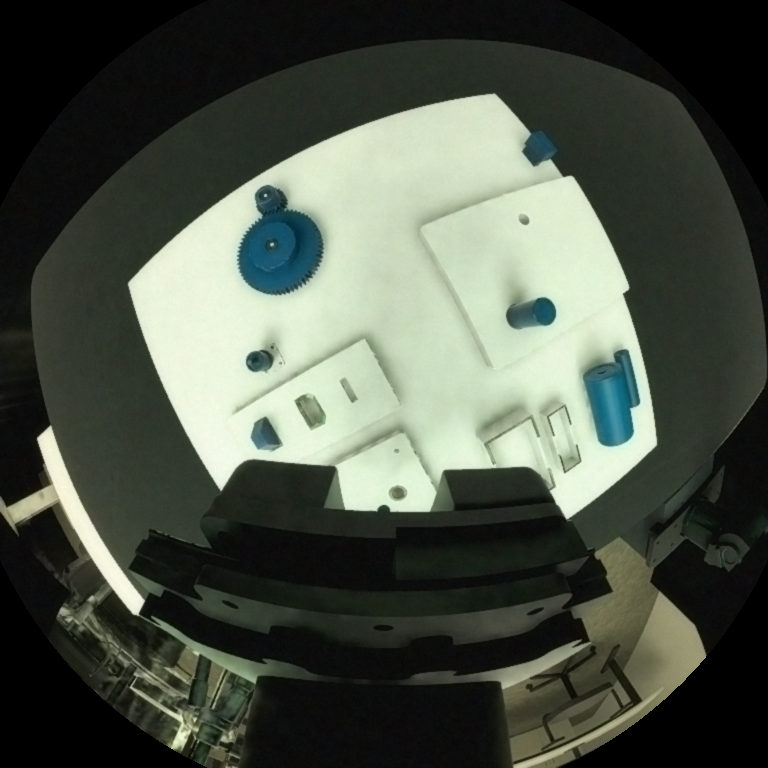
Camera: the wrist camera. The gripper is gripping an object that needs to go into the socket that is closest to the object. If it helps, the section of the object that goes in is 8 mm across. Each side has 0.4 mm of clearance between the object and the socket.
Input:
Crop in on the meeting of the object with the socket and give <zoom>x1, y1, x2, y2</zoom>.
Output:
<zoom>320, 440, 420, 540</zoom>
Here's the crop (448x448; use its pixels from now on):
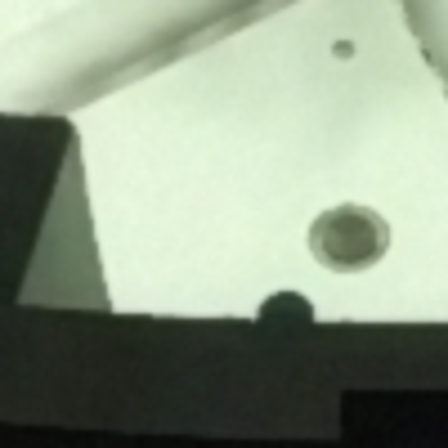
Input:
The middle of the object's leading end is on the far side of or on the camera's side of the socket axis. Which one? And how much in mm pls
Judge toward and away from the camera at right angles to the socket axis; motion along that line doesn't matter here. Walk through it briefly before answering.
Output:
Leading end at (285,315), socket at (350,238)
Gap along the axis ≈ 28.0 mm
Pushed straight in, it lands at (284,222)
Its miss has a component of 19.9 px towards the camera
Scale that way ≈ 5.46 px/mm
Offset = 19.9 / 5.46 = 3.6 mm
So: Camera's side, 3.6 mm
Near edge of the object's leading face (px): (284,288)
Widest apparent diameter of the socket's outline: 56 px
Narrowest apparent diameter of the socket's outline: 48 px
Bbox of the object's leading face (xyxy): [256, 289, 315, 340]
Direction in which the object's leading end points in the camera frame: [0.00, 0.02, 1.00]
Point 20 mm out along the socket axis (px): (357,303)
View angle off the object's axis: 24°
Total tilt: 8°
